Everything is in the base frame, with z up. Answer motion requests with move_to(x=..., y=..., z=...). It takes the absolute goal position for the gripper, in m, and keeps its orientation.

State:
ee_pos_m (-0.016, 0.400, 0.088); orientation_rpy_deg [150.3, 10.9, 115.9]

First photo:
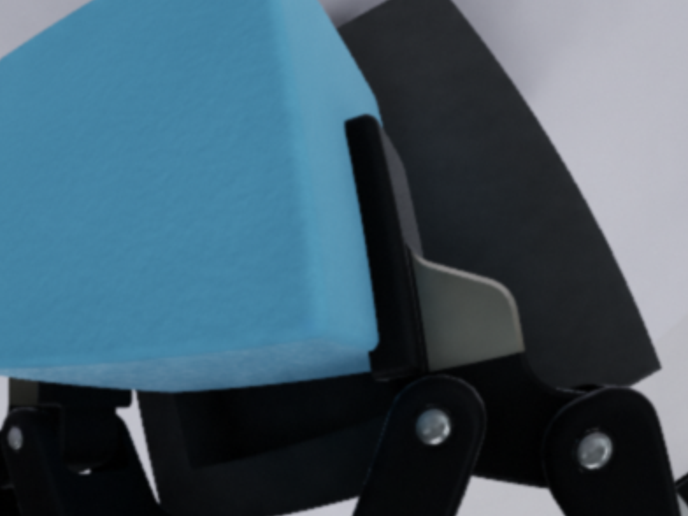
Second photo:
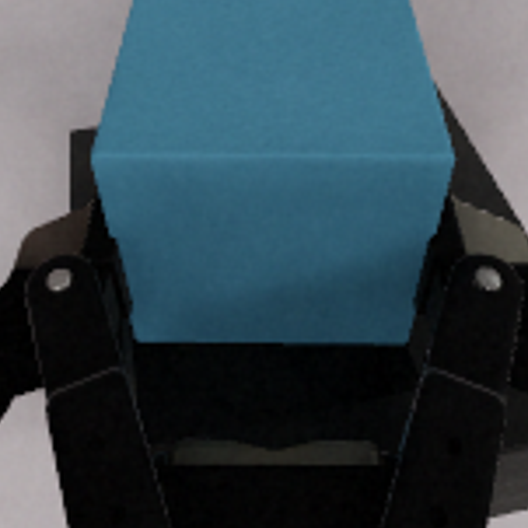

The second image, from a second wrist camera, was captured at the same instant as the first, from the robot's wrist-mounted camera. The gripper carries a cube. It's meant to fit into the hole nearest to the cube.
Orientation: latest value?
[150.3, 10.9, 115.9]
